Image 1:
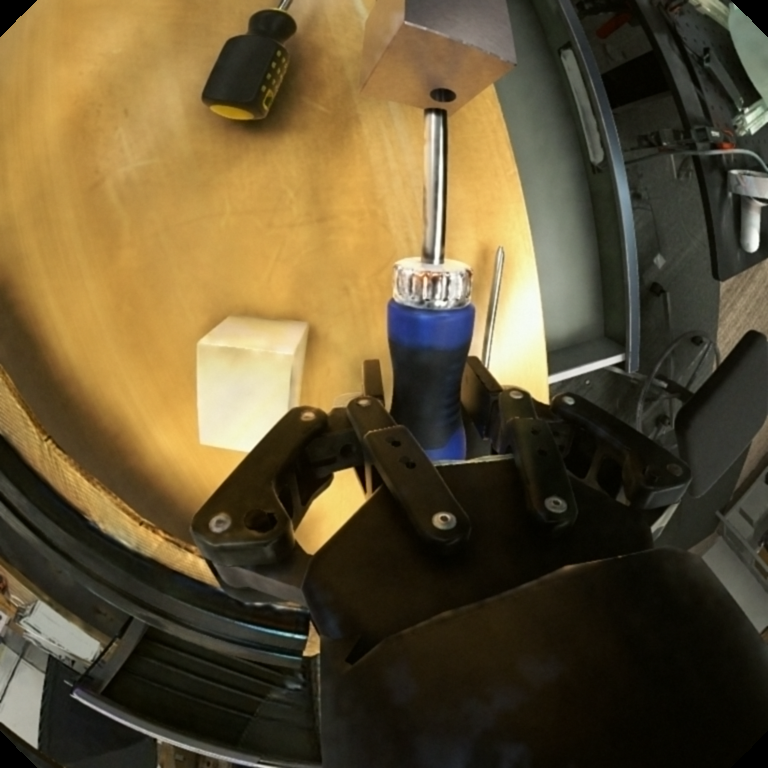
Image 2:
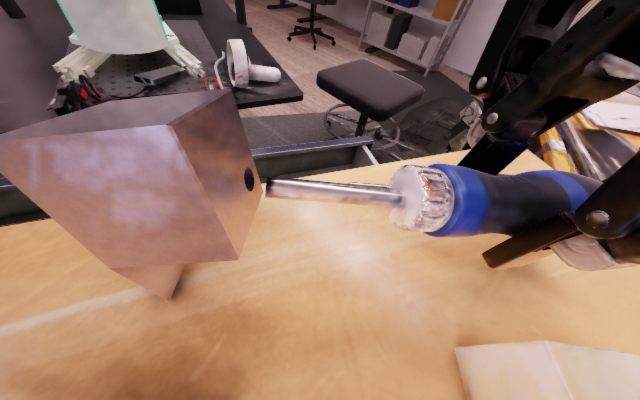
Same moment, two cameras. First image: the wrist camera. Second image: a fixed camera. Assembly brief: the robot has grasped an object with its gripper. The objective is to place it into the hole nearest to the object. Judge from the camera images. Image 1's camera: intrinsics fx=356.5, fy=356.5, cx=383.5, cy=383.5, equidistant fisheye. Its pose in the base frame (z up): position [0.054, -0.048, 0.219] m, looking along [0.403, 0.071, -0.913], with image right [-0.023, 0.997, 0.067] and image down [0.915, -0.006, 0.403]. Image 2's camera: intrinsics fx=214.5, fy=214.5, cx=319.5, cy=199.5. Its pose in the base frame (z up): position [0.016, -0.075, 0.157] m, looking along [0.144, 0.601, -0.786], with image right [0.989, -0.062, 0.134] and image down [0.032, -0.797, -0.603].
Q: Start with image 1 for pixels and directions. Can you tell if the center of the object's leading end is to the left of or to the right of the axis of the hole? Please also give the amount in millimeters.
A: left, 2.6 mm

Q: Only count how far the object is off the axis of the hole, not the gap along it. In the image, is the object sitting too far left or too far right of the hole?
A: Left

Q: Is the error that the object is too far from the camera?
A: Yes

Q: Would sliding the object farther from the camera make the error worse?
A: Yes

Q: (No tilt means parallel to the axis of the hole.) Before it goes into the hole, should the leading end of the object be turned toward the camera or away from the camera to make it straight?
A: away

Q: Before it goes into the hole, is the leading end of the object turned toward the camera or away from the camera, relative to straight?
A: toward
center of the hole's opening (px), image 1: x=443, y=95
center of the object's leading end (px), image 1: x=435, y=110
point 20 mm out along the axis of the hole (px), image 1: x=443, y=142
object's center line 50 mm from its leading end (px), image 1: x=433, y=245
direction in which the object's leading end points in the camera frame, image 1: [0.00, -0.87, -0.49]
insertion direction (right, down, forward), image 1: [0.04, -0.98, -0.19]
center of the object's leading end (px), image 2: x=265, y=187
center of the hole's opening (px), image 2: x=249, y=179
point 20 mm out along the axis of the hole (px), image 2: x=304, y=174
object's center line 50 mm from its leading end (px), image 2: x=387, y=196
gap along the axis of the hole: 5.6 mm
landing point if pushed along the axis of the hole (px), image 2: x=250, y=188
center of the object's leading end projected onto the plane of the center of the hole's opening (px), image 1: x=435, y=98

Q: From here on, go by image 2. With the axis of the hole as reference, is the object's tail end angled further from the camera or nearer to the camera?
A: further
